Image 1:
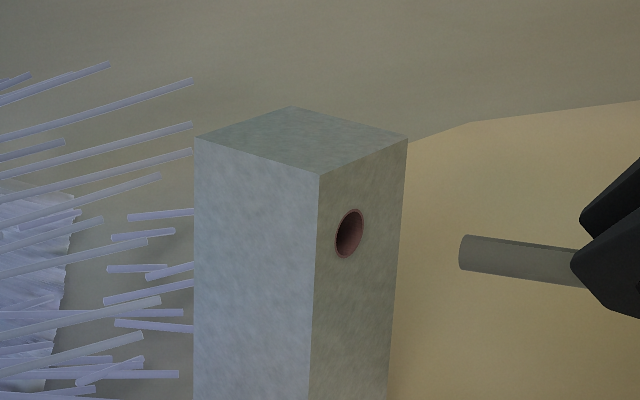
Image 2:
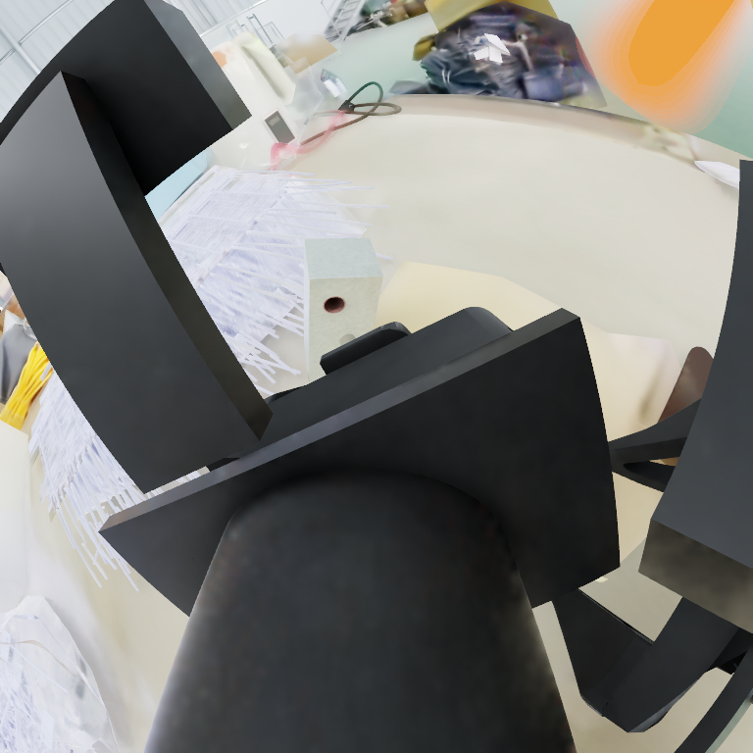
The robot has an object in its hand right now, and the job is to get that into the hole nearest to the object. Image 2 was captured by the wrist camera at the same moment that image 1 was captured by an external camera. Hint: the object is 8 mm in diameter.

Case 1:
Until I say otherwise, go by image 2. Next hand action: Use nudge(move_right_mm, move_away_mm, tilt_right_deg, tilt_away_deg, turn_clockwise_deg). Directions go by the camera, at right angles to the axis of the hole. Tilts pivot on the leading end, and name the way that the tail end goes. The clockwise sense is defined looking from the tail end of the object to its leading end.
nudge(-2.6, 3.1, -13, 2, 0)
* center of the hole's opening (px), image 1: [349, 233]
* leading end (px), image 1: [463, 251]
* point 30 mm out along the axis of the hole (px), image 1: [461, 270]
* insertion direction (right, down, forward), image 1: [-0.81, -0.25, 0.54]
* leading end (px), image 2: [346, 339]
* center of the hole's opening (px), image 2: [334, 305]
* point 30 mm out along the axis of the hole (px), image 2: [342, 346]
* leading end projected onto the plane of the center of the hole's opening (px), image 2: [338, 299]
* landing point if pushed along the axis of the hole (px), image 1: [355, 217]

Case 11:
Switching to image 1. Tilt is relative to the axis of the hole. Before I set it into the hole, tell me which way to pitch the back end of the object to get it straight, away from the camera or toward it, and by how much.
Toward the camera by 9°

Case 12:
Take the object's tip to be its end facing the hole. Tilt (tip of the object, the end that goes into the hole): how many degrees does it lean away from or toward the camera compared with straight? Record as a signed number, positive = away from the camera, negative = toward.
-9°
